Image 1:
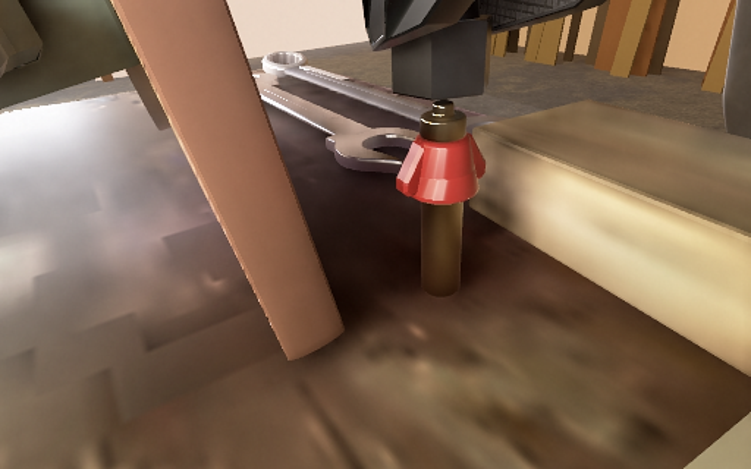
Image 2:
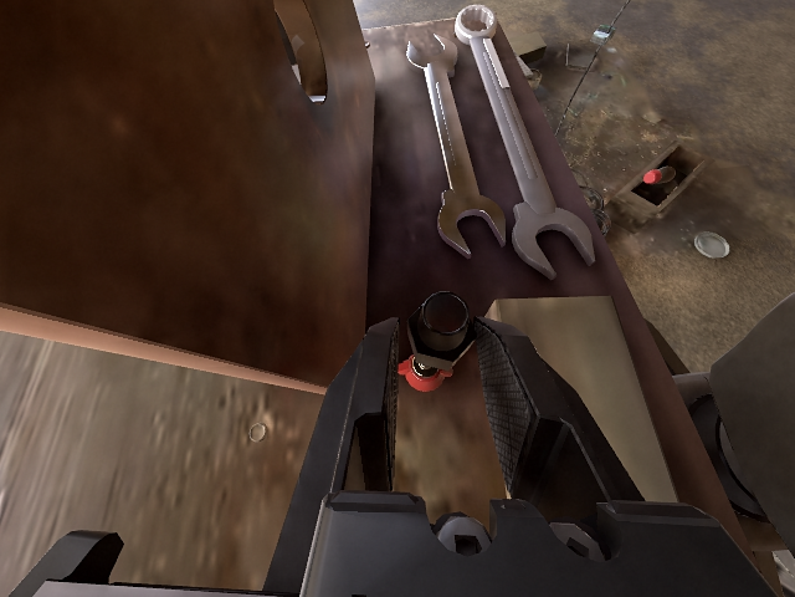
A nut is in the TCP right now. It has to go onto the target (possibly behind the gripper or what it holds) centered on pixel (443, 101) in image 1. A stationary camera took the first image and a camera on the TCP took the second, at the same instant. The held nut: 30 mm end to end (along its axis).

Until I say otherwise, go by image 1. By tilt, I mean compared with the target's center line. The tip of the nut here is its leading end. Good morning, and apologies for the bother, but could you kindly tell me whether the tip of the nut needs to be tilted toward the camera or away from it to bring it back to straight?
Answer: Away

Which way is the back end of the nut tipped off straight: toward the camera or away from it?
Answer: The back end is tipped away from the camera.

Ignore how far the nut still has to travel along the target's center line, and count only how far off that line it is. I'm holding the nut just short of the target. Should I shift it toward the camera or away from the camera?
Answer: I should shift it toward the camera.
